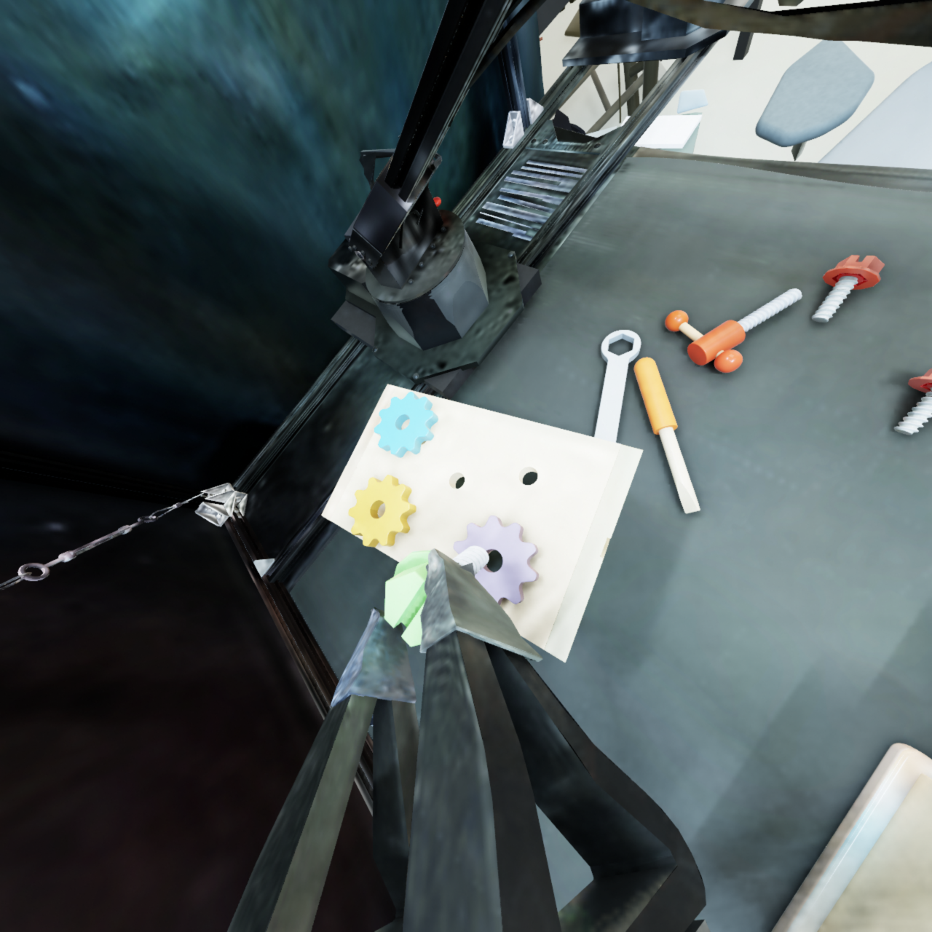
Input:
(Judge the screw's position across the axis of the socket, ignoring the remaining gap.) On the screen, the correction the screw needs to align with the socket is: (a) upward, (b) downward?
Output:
(b) downward
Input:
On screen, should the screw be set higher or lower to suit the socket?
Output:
lower
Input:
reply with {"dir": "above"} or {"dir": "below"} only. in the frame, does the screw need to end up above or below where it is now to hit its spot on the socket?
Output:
{"dir": "below"}
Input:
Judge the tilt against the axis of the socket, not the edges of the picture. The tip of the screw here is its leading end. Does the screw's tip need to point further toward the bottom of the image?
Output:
Yes
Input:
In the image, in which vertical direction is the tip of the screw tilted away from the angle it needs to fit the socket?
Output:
Up
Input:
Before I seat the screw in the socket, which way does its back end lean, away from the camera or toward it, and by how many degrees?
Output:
Away from the camera, by 2 degrees.
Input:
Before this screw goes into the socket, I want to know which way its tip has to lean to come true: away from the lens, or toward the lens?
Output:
Away from the lens
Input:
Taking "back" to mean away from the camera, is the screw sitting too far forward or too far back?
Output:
too far forward
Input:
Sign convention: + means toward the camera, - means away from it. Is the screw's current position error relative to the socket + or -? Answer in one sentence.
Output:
The error is +.
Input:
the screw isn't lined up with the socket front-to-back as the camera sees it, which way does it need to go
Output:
back, away from the camera
